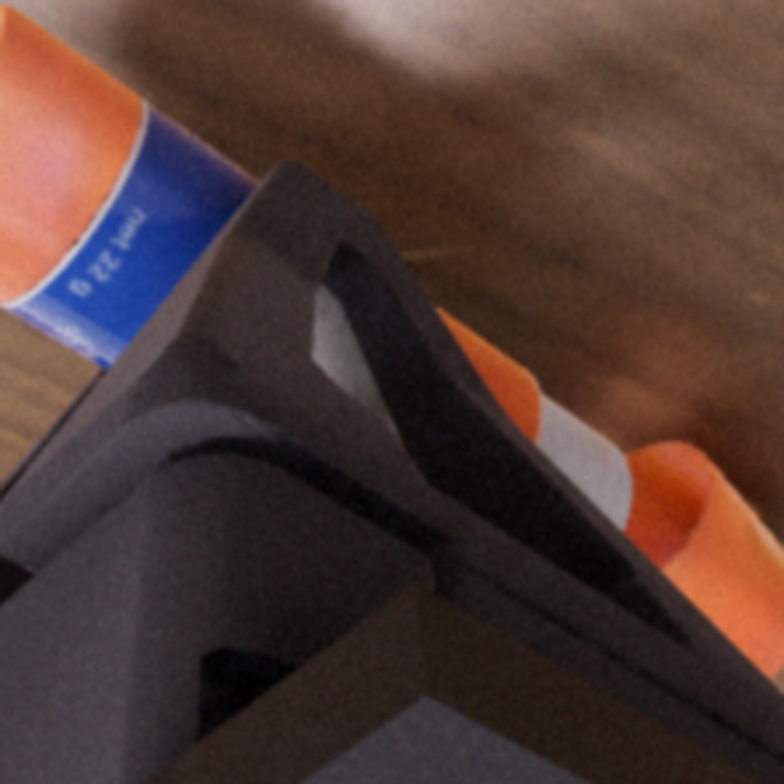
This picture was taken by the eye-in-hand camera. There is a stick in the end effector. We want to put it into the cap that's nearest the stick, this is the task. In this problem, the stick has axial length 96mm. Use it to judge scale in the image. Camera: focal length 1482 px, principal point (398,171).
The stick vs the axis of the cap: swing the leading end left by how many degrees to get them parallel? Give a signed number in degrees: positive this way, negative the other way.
+11
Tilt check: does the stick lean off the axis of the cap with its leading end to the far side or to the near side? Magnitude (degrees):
far side, 7°
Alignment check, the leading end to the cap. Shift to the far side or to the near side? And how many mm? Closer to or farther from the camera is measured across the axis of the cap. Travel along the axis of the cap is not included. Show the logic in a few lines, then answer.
Leading end at (561,521), cap at (628,517)
Gap along the axis ≈ 11.2 mm
Pushed straight in, it lands at (611,575)
Its miss has a component of 29.7 px to the near side
Scale that way ≈ 4.33 px/mm
Offset = 29.7 / 4.33 = 6.9 mm
Answer: far side, 6.9 mm
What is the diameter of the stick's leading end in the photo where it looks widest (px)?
188 px
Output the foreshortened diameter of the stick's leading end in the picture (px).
116 px
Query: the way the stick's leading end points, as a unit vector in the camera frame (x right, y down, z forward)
[0.72, 0.54, 0.42]
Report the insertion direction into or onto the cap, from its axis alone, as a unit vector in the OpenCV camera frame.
[0.63, 0.71, 0.31]
